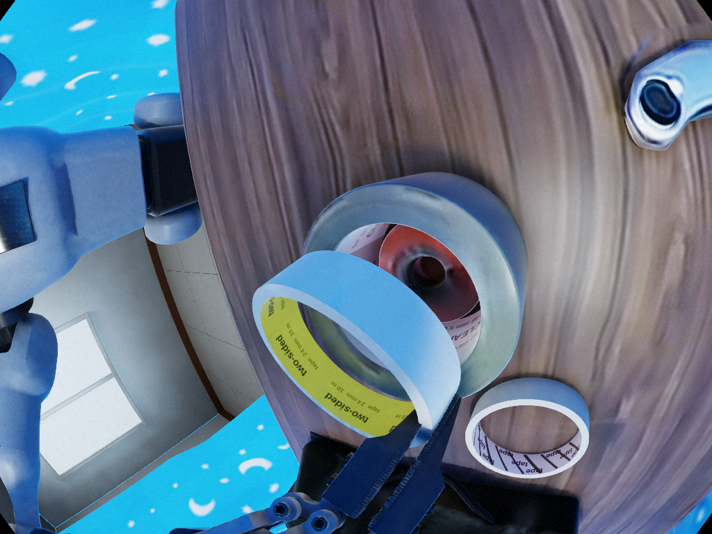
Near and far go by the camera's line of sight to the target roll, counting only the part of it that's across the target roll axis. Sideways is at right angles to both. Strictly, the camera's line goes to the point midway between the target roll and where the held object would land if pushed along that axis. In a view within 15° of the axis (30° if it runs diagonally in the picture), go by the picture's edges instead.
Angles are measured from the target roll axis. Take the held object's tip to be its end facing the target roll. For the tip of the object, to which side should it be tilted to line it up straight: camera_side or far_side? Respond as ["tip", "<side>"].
["tip", "far_side"]
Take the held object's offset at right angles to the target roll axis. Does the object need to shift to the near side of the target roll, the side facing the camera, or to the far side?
near
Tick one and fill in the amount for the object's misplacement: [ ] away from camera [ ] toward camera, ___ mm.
Away from camera, 13 mm
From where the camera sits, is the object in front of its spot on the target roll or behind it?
behind
